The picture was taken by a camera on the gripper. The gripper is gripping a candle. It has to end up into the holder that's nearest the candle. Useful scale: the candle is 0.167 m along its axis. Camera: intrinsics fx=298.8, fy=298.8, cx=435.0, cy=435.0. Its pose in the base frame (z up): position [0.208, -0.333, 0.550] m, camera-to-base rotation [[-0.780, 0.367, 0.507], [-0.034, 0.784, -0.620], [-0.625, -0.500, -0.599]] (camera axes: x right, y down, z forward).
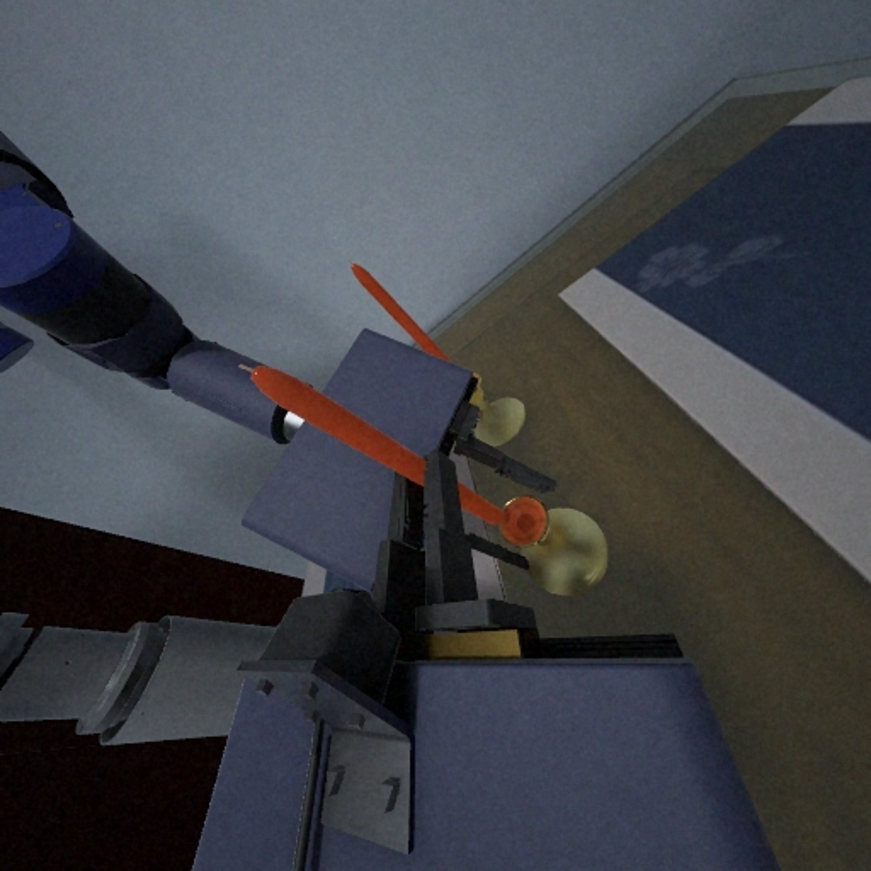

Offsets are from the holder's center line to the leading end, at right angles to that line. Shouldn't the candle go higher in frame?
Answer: Yes

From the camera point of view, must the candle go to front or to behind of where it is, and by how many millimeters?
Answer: To front, 12.2 mm

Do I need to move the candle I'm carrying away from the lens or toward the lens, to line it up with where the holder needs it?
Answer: I need to move it toward the lens.

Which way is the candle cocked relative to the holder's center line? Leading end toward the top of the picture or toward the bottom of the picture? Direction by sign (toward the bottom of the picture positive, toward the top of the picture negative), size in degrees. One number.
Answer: -1

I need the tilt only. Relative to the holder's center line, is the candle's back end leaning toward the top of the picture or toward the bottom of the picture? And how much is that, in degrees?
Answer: Down, 1°

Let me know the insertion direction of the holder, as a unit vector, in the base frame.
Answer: [0.00, 0.00, -1.00]

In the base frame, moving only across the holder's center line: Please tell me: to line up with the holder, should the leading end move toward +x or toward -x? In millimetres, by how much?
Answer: -x, 14.4 mm

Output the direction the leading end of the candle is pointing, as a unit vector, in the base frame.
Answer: [0.08, -0.11, -0.99]

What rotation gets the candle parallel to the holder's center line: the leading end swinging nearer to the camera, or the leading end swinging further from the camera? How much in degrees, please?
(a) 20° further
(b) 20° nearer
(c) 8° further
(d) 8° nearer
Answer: d

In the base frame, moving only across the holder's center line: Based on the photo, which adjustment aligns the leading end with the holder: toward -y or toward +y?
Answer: +y

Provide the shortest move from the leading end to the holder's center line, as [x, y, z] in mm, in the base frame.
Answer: [-14.4, 2.7, 0.0]
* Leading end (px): (495, 516)
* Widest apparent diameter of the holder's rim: 47 px
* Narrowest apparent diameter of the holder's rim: 43 px
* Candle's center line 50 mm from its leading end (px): (457, 493)
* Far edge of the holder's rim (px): (505, 508)
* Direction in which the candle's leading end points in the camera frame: [0.56, 0.44, 0.70]
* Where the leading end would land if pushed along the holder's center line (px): (502, 520)
